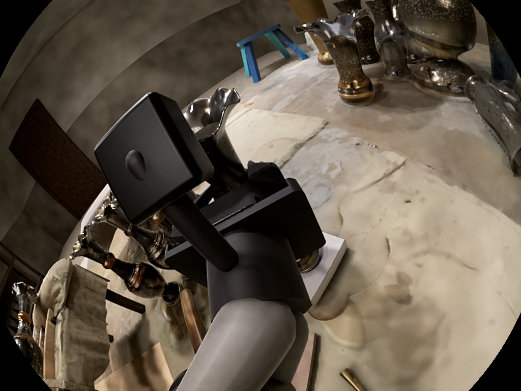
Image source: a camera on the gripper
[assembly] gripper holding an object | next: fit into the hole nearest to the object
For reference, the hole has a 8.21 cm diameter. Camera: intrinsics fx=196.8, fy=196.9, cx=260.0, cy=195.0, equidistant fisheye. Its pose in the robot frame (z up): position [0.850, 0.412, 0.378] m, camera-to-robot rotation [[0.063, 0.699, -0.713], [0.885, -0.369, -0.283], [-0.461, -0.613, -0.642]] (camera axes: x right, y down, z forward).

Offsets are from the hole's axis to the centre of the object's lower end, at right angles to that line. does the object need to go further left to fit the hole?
no
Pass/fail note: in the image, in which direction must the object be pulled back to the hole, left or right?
Right
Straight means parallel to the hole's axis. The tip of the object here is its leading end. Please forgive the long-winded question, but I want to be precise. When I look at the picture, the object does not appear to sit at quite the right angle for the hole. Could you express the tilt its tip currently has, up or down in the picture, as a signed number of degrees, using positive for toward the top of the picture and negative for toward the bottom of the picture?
+4.8°
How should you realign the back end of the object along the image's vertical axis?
Tilt it up
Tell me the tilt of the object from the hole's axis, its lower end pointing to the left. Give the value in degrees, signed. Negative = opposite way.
+1.0
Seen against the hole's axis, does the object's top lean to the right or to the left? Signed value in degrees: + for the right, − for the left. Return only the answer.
+1.0
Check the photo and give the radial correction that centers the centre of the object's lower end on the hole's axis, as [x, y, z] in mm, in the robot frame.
[-2.2, 5.1, 0.0]
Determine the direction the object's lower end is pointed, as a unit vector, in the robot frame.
[-0.09, -0.01, -1.00]
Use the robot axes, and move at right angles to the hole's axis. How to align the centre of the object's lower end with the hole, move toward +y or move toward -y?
+y
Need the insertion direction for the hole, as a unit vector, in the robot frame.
[0.00, 0.00, -1.00]
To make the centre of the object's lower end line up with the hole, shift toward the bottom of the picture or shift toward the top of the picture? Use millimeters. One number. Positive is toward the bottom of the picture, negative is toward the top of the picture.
-3
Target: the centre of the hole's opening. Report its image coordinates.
(302, 253)
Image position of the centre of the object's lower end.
(299, 254)
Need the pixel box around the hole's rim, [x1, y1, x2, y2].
[282, 234, 323, 273]
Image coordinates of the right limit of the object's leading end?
(319, 249)
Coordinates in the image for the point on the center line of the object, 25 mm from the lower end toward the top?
(295, 250)
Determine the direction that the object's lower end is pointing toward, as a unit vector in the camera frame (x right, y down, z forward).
[0.44, 0.56, 0.70]
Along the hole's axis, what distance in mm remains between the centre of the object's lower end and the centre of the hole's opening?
Can't tell exactly at this size: roughly 0 to 14 mm. A closer look would help.
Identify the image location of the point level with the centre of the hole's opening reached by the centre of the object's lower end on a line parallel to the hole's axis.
(300, 255)
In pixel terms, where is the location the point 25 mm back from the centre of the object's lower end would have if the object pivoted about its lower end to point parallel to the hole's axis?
(294, 249)
